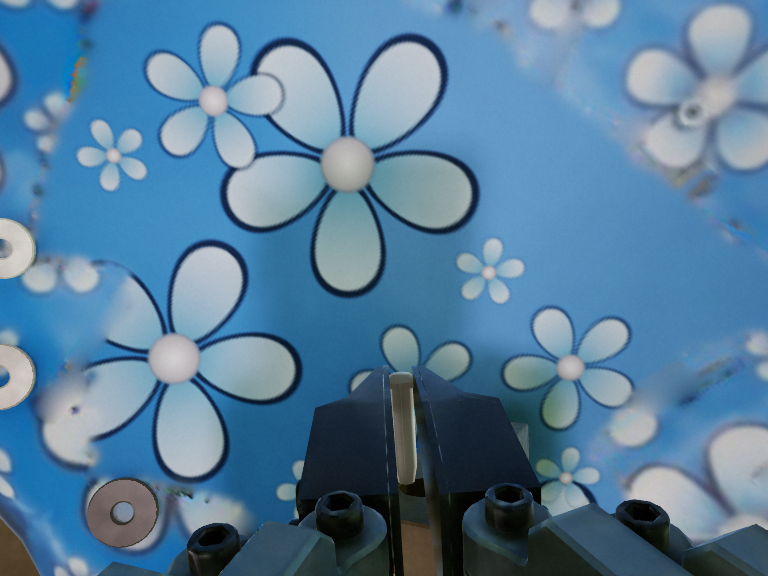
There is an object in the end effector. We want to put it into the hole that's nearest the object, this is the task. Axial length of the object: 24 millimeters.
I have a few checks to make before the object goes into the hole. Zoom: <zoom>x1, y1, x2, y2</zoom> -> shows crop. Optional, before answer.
<zoom>300, 350, 480, 530</zoom>
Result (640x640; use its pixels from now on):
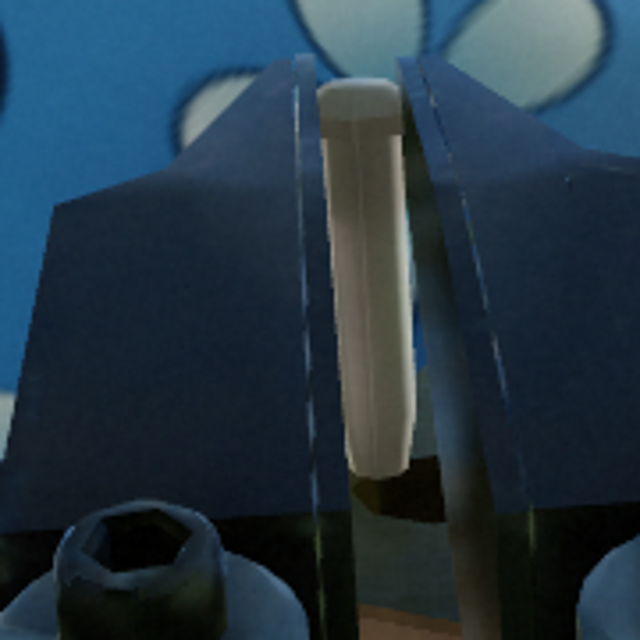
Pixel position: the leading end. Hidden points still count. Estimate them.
(379, 468)
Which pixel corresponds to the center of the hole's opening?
(434, 488)
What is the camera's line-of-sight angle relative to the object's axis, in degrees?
68
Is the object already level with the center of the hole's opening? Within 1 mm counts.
Yes
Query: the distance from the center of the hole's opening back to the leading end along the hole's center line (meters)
0.0001
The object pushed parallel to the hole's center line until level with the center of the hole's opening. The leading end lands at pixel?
(379, 470)
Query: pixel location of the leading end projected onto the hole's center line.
(434, 486)
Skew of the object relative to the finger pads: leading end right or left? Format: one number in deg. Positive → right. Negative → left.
0
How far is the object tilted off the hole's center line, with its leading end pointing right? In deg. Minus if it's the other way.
+1
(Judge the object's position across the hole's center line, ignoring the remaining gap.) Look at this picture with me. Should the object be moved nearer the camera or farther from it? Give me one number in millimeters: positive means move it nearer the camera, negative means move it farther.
+2.9 mm
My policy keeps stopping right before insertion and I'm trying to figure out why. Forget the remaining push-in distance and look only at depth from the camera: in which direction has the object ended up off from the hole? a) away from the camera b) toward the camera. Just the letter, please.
a
